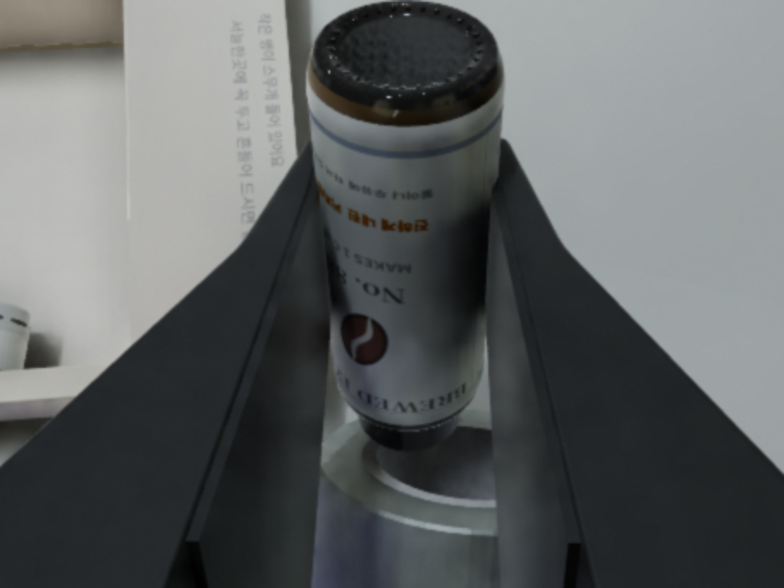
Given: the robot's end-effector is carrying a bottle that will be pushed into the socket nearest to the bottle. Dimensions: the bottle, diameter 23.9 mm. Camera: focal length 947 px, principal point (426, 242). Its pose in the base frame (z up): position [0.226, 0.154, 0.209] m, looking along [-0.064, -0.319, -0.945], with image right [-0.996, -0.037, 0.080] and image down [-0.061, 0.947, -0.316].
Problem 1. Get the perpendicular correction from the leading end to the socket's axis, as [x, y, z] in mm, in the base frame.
[-9.7, 3.3, 6.0]

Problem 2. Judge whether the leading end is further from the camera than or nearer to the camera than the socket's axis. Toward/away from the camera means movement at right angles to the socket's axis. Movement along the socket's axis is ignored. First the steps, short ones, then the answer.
Leading end at (409, 407), socket at (467, 459)
Gap along the axis ≈ 6.0 mm
Pushed straight in, it lands at (406, 440)
Its miss has a component of 13.9 px further from the camera
Scale that way ≈ 2.34 px/mm
Offset = 13.9 / 2.34 = 5.9 mm
Answer: Further

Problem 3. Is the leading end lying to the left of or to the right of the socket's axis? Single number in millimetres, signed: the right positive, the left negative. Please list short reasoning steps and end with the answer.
Leading end at (409, 407), socket at (467, 459)
Gap along the axis ≈ 6.0 mm
Pushed straight in, it lands at (406, 440)
Its miss has a component of 61.9 px to the left
Scale that way ≈ 6.03 px/mm
Offset = 61.9 / 6.03 = 10.3 mm
Answer: -10.3

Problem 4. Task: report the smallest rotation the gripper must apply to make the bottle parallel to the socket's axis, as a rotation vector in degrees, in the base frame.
[33, -2, -4]

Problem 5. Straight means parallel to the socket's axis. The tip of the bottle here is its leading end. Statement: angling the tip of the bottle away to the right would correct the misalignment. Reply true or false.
false

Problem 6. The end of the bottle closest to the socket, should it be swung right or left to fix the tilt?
It should be swung left.

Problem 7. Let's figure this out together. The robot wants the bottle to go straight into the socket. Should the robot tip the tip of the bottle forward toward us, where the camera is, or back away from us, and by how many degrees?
Forward toward us, 34 degrees.

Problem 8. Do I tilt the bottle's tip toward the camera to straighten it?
Yes.
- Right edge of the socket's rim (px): (558, 467)
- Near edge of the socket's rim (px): (467, 499)
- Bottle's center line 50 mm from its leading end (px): (406, 176)
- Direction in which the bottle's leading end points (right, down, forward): [-0.01, 0.73, 0.69]
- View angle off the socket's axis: 67°
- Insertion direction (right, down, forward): [-0.07, 0.98, 0.17]
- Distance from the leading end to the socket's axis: 11.9 mm
